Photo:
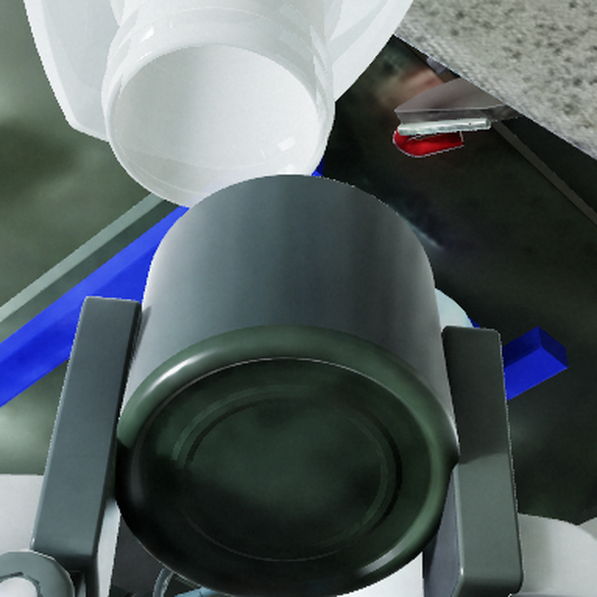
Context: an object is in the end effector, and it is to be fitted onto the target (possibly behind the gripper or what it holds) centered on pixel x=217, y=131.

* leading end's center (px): x=291, y=299
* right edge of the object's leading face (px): x=433, y=307
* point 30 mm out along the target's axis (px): x=205, y=269
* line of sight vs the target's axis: 39 degrees
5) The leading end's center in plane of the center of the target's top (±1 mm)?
no
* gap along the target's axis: 26.8 mm
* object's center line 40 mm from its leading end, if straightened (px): x=287, y=538
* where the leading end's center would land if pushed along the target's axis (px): x=293, y=177
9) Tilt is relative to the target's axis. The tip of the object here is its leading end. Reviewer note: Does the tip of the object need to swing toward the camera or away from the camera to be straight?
The tip needs to swing 15° toward the camera.
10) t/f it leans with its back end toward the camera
true
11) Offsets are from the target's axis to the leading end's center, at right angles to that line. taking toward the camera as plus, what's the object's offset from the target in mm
-8.6 mm
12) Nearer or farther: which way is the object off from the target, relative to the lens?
Farther
